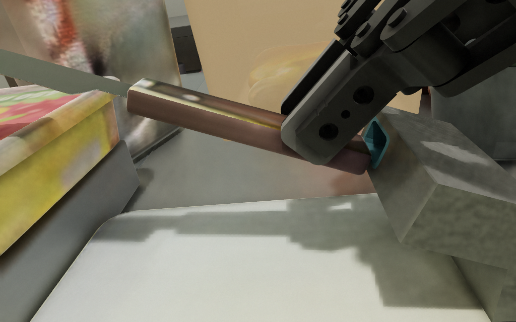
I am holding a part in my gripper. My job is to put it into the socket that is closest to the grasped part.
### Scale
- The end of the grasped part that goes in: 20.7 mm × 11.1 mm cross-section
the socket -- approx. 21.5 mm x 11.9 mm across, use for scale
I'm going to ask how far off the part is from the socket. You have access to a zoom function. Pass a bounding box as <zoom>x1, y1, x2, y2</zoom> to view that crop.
<zoom>150, 30, 400, 280</zoom>
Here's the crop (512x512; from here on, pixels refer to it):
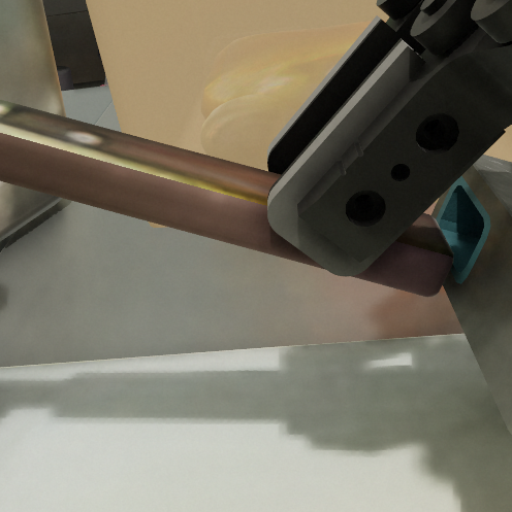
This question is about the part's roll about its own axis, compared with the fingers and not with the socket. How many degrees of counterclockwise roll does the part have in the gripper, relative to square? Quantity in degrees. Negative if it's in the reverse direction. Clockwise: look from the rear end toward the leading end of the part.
-1
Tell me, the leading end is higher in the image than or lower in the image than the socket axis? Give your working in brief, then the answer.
Leading end at (438, 256), socket at (459, 227)
Gap along the axis ≈ 1.4 mm
Pushed straight in, it lands at (444, 258)
Its miss has a component of 34.2 px down in the image
Scale that way ≈ 4.94 px/mm
Offset = 34.2 / 4.94 = 6.9 mm
Final answer: lower
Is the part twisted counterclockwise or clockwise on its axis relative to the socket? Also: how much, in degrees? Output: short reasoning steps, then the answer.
Across its leading end, its midline runs from (428, 277) to (448, 235)
Matched to the socket, that would run from (428, 277) to (448, 235)
So it's rolled about 0°
Final answer: 0°
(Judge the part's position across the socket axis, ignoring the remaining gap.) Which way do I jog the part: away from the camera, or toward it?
toward
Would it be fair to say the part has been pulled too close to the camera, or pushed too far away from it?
pushed
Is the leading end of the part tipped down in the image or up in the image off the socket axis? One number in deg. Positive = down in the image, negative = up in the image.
0
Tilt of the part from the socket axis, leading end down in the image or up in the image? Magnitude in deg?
0°
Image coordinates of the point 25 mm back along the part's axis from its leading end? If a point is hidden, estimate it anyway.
(322, 225)
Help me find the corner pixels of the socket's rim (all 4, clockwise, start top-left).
(458, 180), (487, 224), (460, 278), (435, 229)
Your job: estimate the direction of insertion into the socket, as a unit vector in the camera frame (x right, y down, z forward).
[0.97, 0.25, 0.08]
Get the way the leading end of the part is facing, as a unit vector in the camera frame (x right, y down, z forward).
[0.96, 0.25, 0.08]
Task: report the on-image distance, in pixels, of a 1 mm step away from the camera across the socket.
2.0
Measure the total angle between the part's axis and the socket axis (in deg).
0
